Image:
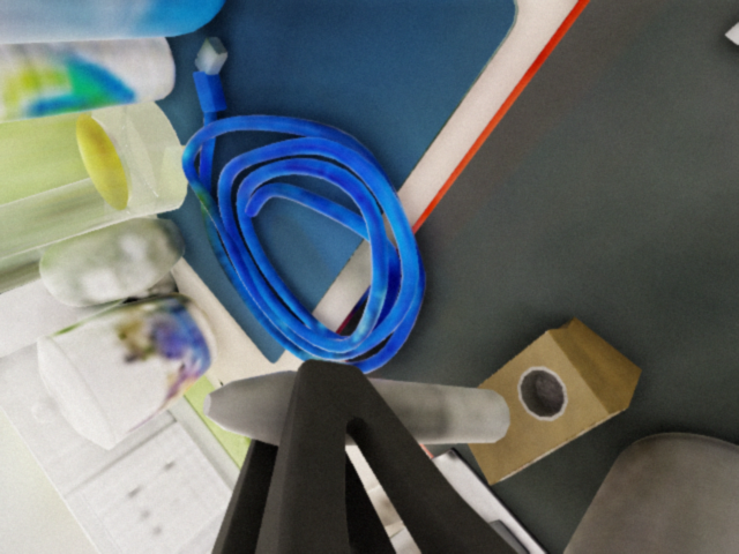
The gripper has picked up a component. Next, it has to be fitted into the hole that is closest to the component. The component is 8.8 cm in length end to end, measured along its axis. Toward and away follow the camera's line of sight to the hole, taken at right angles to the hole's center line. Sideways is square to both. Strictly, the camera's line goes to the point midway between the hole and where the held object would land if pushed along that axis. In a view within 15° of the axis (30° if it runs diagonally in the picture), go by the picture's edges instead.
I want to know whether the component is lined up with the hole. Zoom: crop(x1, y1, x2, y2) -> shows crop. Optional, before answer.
crop(320, 284, 590, 554)
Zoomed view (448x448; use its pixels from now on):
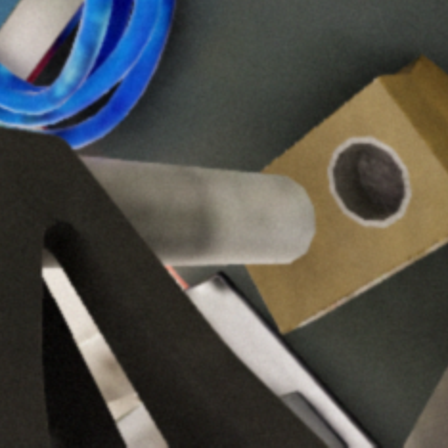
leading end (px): [285, 218]
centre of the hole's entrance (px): [367, 181]
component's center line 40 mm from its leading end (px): [126, 212]
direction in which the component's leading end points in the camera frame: [0.77, 0.21, 0.60]
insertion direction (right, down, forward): [0.77, 0.04, 0.63]
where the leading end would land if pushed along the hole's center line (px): [368, 195]

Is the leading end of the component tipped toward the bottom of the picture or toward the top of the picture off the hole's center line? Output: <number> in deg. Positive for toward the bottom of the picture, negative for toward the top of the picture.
10

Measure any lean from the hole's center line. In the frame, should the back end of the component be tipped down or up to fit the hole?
down

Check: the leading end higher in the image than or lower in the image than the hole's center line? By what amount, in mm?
lower, 2.8 mm

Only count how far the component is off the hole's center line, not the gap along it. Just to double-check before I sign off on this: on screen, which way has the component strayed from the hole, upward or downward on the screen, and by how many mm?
Downward, 2.8 mm
